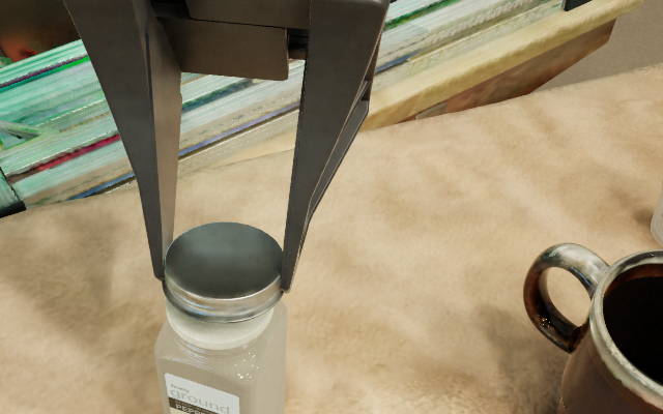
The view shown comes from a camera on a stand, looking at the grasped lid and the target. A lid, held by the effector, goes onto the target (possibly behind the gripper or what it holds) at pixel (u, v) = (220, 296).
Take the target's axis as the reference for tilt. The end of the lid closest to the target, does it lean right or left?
It leans left.

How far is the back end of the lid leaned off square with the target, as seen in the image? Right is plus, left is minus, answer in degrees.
2°

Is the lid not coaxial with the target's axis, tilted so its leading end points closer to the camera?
yes

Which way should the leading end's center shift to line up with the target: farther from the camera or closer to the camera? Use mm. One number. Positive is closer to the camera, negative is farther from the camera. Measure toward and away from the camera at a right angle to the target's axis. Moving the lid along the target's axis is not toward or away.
4

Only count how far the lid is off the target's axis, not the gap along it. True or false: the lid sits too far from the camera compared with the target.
True

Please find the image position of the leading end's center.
(224, 280)

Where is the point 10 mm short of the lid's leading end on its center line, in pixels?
(224, 259)

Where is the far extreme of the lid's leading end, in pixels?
(221, 241)

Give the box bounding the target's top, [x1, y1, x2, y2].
[164, 254, 274, 343]

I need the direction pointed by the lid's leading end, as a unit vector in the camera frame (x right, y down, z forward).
[-0.08, 0.79, 0.61]

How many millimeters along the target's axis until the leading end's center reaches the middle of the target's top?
5 mm

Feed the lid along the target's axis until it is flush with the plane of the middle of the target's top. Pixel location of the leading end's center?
(225, 288)

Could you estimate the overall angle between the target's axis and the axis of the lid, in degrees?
12
